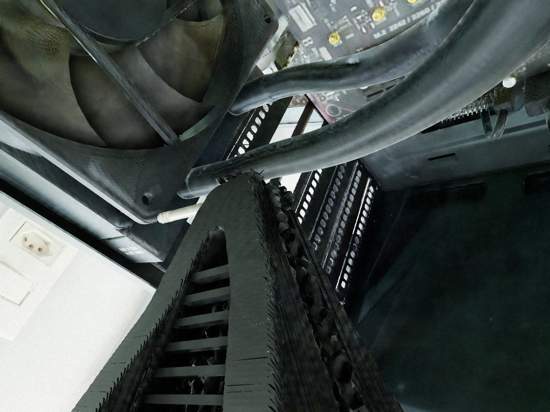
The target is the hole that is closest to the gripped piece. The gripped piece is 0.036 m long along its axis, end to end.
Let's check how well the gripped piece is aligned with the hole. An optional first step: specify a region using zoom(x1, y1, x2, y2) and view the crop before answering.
zoom(130, 160, 230, 260)
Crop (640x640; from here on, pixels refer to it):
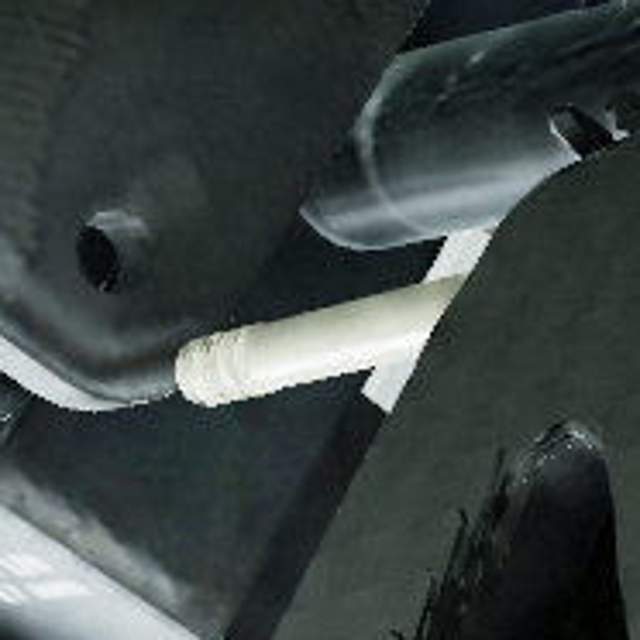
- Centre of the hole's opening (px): (117, 252)
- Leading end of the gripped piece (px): (201, 373)
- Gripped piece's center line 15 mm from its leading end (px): (364, 333)
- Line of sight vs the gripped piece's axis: 30°
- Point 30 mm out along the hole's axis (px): (454, 146)
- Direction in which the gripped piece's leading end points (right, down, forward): [-0.71, 0.15, 0.69]
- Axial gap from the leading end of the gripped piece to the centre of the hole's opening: 1 mm
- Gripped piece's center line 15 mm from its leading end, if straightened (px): (361, 336)
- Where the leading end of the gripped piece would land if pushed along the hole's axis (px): (187, 376)

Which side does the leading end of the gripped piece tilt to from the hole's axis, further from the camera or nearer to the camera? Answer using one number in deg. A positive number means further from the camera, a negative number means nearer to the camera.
-1

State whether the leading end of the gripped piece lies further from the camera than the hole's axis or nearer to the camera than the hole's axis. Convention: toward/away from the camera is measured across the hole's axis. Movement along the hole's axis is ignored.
Further

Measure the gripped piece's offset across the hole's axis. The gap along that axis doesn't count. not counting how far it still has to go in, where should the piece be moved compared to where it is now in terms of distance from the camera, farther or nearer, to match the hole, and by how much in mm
nearer, 2 mm
